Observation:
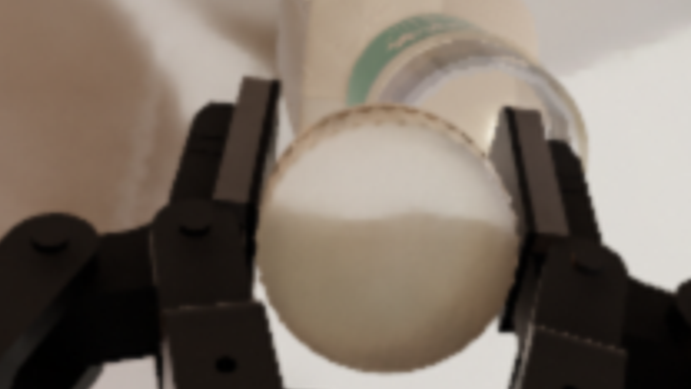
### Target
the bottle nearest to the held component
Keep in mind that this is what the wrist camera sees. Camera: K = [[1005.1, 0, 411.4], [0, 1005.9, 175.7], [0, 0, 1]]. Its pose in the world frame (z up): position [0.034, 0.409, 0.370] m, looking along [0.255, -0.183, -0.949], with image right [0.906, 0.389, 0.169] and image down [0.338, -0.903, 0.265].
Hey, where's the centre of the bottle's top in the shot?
(487, 159)

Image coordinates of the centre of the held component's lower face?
(383, 223)

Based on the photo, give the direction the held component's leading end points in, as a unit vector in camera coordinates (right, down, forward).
[-0.07, -0.18, 0.98]

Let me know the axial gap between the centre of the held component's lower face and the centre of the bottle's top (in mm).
13.6 mm

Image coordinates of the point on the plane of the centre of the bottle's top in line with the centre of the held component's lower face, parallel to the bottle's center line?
(372, 200)

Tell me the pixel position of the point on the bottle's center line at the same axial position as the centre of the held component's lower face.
(506, 179)

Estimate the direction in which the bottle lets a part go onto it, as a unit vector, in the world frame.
[0.00, 0.00, -1.00]

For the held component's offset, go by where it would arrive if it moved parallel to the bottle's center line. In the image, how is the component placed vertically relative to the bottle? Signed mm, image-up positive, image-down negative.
-6.6 mm

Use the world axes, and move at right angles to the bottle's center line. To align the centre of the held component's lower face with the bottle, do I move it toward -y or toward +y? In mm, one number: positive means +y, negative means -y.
14.4

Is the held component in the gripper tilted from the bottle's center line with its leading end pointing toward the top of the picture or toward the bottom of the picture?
down

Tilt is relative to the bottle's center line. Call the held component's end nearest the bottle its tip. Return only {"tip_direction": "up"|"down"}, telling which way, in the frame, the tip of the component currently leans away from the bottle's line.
{"tip_direction": "down"}

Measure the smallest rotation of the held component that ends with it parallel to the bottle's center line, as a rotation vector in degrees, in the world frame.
[2, 7, 0]

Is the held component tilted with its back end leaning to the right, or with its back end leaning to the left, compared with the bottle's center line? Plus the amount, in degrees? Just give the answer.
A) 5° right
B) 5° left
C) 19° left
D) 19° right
B

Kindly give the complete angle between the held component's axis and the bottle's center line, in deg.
7°
